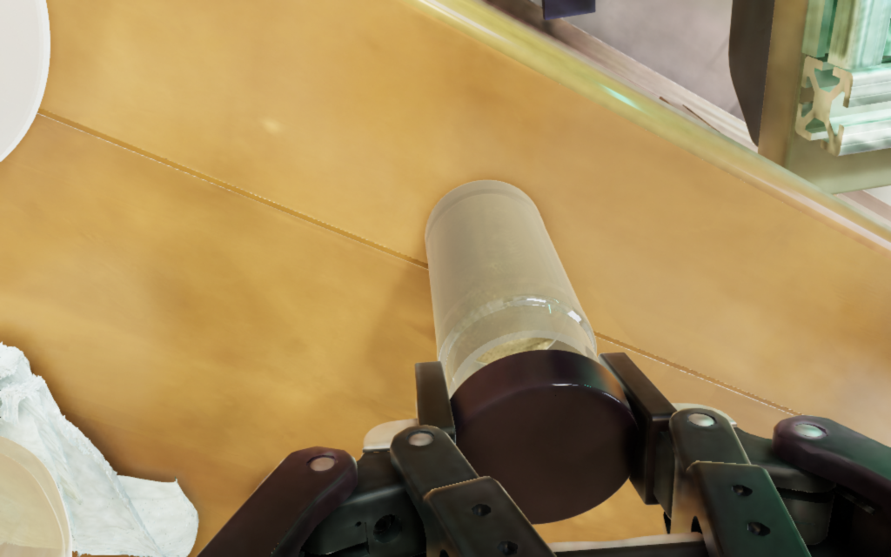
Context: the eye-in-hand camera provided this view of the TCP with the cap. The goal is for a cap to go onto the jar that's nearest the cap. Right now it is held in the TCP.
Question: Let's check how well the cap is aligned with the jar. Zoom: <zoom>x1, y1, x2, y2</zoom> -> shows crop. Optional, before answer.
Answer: <zoom>400, 247, 710, 557</zoom>
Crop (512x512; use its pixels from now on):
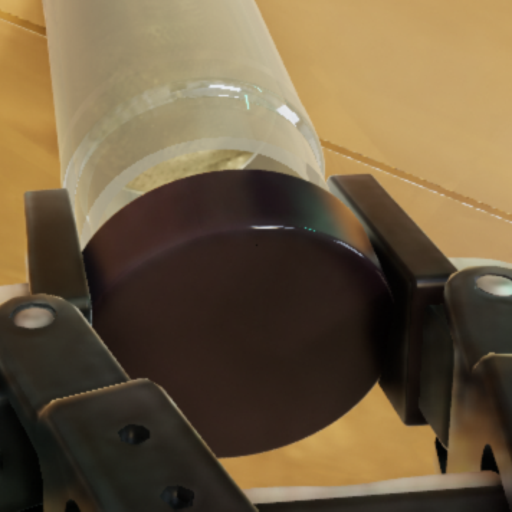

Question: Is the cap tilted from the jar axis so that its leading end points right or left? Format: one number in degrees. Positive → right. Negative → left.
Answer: 0

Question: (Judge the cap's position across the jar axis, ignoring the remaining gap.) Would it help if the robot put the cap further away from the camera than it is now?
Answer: No

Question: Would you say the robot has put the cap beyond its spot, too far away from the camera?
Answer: Yes

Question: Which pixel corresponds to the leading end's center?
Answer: [220, 290]

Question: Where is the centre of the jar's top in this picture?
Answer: [209, 242]

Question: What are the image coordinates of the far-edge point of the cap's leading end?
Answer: [248, 389]

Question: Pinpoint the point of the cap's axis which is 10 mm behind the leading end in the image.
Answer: [235, 342]

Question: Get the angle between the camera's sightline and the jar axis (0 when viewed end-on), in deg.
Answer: 43

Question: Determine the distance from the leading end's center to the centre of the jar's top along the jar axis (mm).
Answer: 7

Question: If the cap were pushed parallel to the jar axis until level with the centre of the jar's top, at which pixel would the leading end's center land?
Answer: [211, 255]

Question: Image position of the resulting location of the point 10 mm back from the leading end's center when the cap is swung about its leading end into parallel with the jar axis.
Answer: [234, 342]
